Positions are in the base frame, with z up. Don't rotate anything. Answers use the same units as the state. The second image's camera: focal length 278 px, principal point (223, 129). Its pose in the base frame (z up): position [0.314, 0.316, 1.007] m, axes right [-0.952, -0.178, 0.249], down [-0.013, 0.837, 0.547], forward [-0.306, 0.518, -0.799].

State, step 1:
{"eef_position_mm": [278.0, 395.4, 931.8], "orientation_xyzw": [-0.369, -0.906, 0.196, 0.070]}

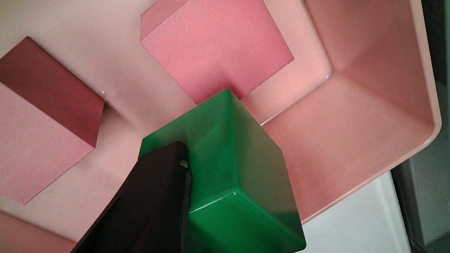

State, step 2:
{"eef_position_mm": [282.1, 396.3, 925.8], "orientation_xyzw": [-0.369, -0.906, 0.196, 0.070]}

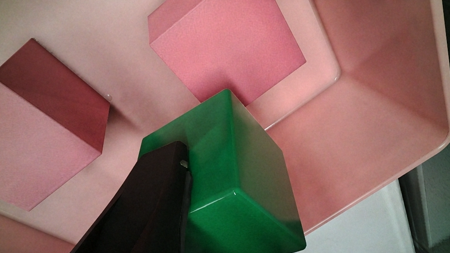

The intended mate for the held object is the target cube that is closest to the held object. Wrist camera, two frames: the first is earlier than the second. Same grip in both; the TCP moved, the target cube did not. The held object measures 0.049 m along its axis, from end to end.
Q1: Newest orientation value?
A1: [-0.369, -0.906, 0.196, 0.070]
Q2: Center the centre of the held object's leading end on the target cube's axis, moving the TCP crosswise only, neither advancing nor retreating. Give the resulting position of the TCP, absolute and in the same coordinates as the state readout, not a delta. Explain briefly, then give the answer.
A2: Now at [282.1, 396.3, 925.8]
Move by [-10.9, -35.4, 0.0]
x: 282.1 - 10.9 = 271.2
y: 396.3 - 35.4 = 360.9
z: 925.8 + 0.0 = 925.8
=> [271.2, 360.9, 925.8]
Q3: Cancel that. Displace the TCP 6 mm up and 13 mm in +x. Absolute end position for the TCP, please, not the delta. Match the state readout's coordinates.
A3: [295.1, 396.3, 931.8]
